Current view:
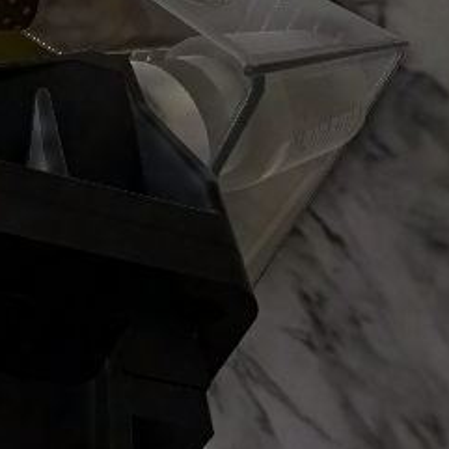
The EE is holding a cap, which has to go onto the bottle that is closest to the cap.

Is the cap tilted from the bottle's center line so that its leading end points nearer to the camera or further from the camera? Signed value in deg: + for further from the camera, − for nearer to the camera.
0
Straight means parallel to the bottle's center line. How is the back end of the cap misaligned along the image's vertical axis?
Tilted down
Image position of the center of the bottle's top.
x=174, y=120
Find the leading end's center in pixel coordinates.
x=142, y=138
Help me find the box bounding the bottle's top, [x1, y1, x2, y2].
[127, 58, 230, 183]
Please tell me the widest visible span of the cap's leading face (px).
163 px
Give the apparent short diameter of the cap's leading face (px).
117 px
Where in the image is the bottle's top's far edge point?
x=129, y=131
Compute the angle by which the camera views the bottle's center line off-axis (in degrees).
39°
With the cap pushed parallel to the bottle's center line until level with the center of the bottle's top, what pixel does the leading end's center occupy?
x=177, y=129
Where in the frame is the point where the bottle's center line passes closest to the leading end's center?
x=139, y=128
